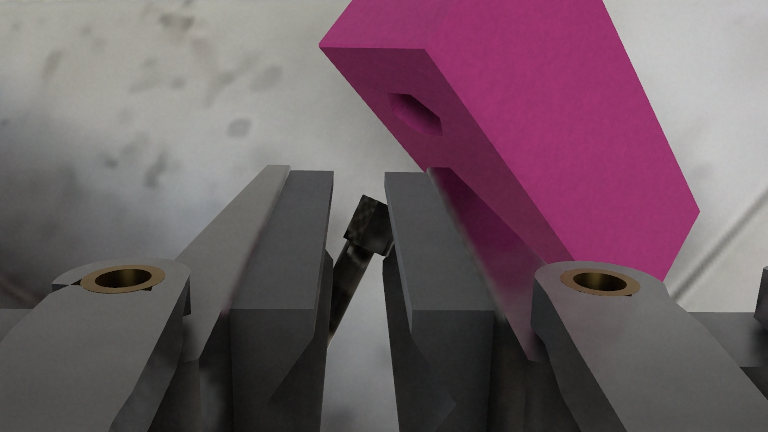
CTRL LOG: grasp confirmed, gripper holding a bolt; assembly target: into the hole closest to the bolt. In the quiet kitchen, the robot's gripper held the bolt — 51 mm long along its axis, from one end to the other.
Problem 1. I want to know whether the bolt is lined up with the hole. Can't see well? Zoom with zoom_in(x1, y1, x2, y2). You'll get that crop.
zoom_in(230, 0, 640, 410)
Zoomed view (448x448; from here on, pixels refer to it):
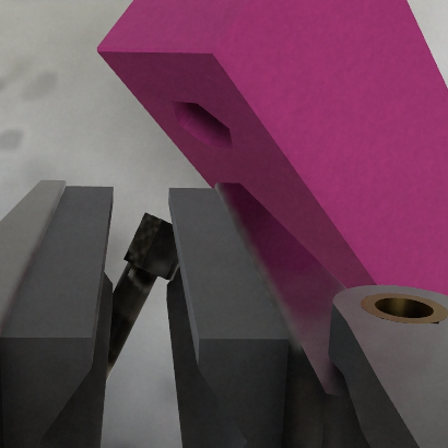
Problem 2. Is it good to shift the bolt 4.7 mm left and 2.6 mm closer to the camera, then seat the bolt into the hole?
No. Swing the bolt's tail end 9° left and 14° closer to the camera, pivoting on its leading end. Then make that move, and push it straight in.
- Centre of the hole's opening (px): (202,125)
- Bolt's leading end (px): (170,223)
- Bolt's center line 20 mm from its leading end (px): (117,333)
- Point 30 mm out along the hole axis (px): (100,272)
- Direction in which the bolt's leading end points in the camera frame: [0.43, -0.90, 0.01]
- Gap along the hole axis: 16.3 mm
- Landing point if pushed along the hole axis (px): (222,146)
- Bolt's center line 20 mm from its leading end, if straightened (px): (100,324)
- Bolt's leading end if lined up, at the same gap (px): (148,202)
